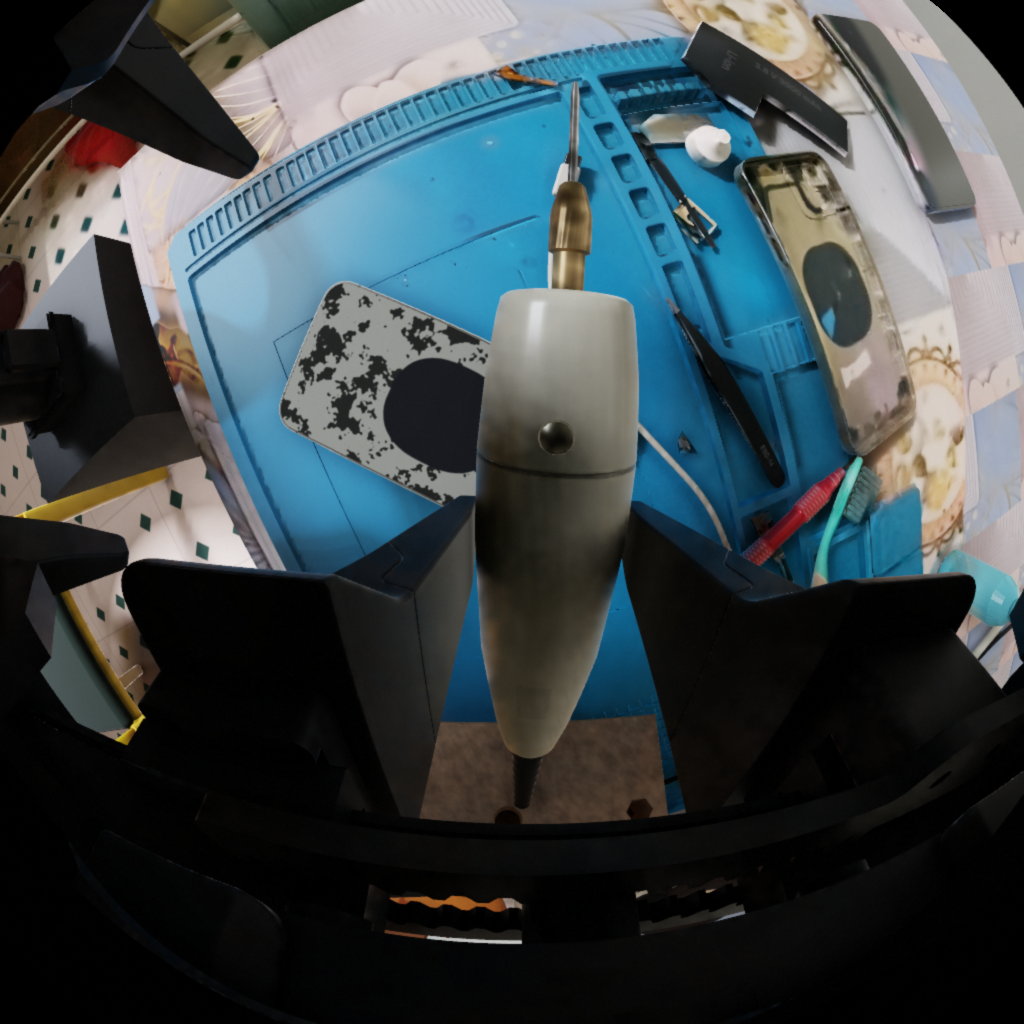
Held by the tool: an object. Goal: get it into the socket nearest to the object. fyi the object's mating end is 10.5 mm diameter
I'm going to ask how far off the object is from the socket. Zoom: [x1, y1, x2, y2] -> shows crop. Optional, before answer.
[450, 750, 580, 880]
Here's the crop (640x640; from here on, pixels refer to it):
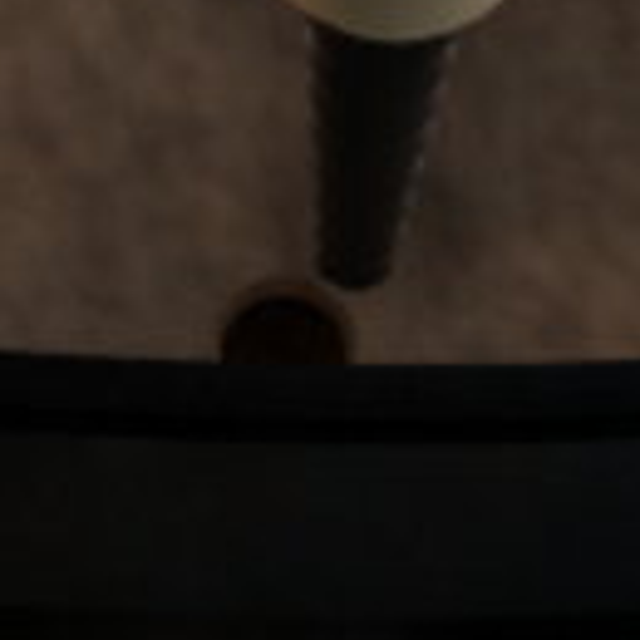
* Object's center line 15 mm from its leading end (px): [366, 155]
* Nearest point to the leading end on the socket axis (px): [285, 340]
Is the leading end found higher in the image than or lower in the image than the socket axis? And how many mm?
6.9 mm higher
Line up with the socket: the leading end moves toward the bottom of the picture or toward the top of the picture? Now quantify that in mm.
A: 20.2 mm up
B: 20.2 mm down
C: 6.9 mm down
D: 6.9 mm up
C
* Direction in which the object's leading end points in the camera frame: [-0.05, 0.93, 0.37]
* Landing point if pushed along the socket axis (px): [351, 263]
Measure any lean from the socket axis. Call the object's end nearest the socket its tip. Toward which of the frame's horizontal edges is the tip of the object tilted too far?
Toward the bottom edge
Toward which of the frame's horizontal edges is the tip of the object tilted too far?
Toward the bottom edge
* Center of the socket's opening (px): [284, 343]
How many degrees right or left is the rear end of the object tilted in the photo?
2° right.
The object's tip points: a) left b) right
a
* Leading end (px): [354, 257]
